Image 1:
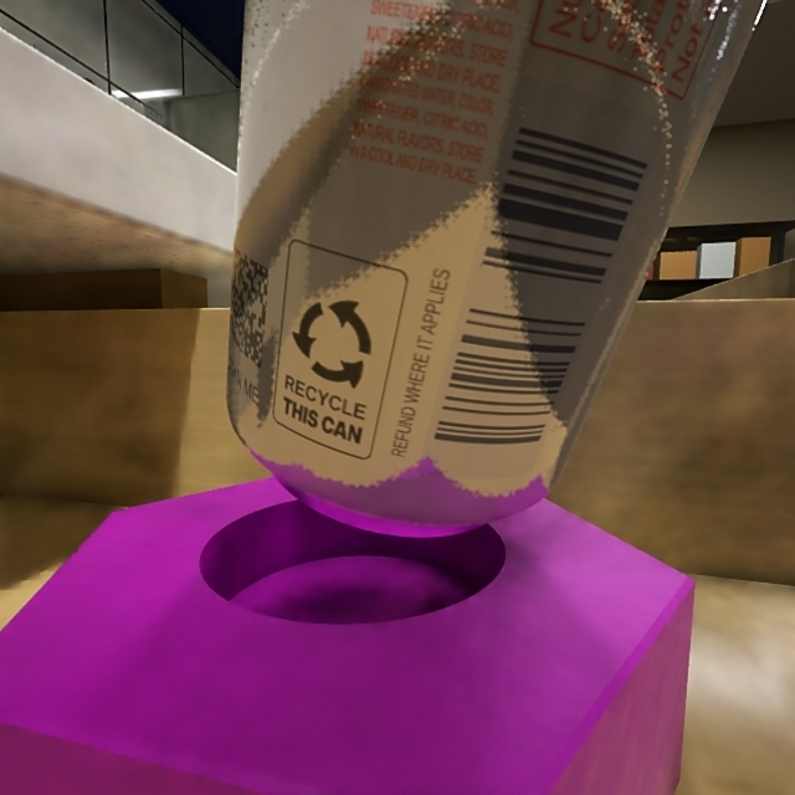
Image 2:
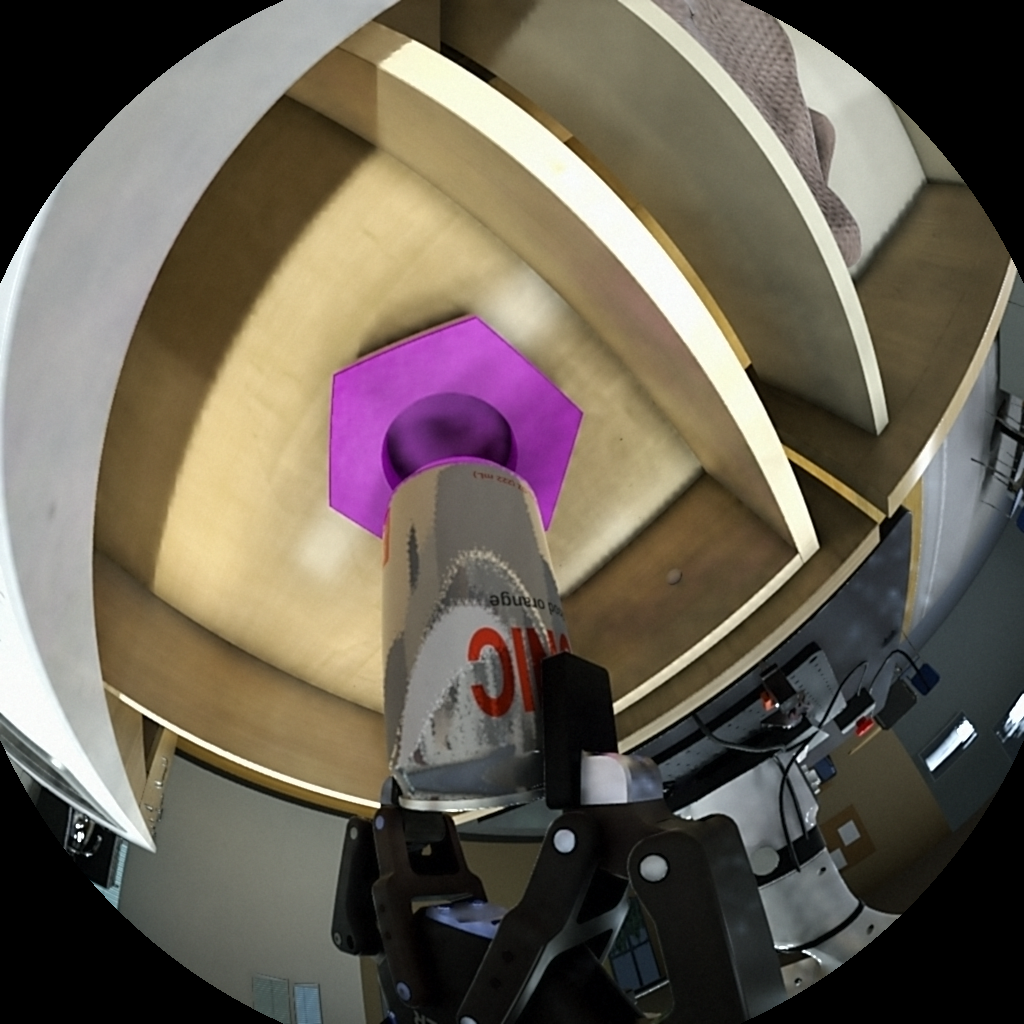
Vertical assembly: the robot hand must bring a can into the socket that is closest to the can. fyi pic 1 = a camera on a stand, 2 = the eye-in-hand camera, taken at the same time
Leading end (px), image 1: [390, 449]
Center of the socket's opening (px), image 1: [356, 538]
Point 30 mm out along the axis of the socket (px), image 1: [356, 389]
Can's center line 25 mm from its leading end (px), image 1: [419, 319]
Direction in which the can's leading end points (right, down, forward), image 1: [-0.20, 0.88, 0.42]
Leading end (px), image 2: [459, 498]
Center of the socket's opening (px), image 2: [449, 459]
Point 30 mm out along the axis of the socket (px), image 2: [450, 492]
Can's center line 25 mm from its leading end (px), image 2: [464, 553]
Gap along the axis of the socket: 19.6 mm
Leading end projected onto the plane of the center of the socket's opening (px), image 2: [458, 476]
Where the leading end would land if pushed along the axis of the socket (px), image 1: [389, 551]
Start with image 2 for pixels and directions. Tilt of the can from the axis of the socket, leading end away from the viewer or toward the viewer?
Toward
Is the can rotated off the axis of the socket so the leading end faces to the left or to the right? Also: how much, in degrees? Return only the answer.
1 degree left
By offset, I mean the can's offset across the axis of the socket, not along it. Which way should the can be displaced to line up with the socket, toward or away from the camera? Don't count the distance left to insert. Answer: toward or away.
toward
